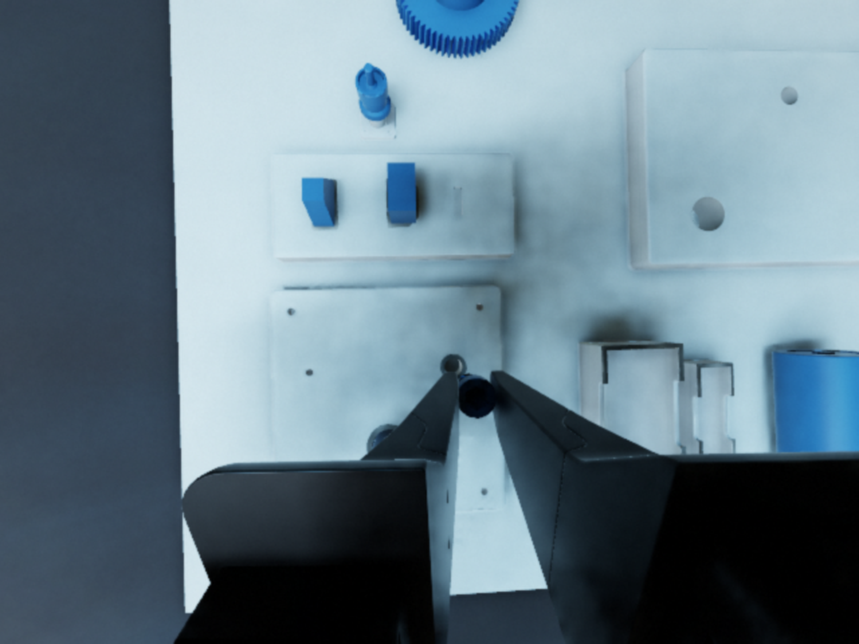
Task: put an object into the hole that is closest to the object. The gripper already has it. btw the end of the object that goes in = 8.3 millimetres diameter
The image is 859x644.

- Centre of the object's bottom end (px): [468, 383]
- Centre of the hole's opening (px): [453, 367]
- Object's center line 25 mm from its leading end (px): [475, 396]
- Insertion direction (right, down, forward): [-0.05, 0.00, 1.00]
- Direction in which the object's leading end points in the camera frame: [0.03, 0.03, 1.00]
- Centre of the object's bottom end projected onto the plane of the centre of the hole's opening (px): [460, 374]
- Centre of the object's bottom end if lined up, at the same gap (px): [460, 375]
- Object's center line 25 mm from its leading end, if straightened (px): [481, 398]
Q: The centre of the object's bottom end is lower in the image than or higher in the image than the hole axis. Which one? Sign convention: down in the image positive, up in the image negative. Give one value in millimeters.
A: 3.4
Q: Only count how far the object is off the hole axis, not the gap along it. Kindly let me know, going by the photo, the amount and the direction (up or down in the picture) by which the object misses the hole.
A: Down, 3.4 mm
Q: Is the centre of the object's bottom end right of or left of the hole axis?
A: Right
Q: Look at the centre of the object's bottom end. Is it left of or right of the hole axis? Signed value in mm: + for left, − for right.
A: -3.4
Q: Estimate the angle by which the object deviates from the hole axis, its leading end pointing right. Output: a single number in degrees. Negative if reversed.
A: 5
